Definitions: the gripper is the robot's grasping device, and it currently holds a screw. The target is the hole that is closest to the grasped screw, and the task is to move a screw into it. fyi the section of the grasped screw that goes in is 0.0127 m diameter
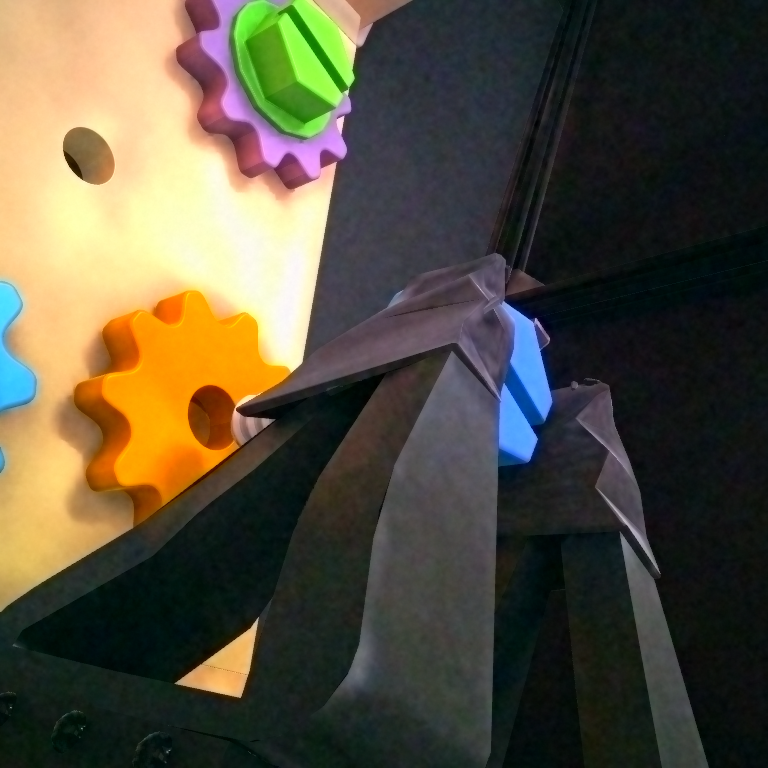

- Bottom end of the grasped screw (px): [248, 422]
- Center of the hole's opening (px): [214, 417]
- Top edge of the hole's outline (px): [207, 385]
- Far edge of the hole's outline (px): [237, 412]
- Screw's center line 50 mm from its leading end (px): [459, 381]
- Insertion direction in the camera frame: [-0.79, 0.18, 0.59]
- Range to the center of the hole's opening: 18.2 cm
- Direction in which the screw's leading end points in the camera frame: [-0.77, 0.16, 0.62]
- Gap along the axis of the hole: 12 mm
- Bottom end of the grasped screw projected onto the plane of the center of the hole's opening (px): [207, 432]

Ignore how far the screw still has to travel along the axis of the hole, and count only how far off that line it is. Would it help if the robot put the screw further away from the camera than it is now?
Yes

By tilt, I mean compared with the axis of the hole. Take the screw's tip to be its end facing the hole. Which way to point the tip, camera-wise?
Toward the camera.

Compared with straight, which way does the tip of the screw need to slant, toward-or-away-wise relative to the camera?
Toward the camera
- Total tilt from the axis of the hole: 1.9°
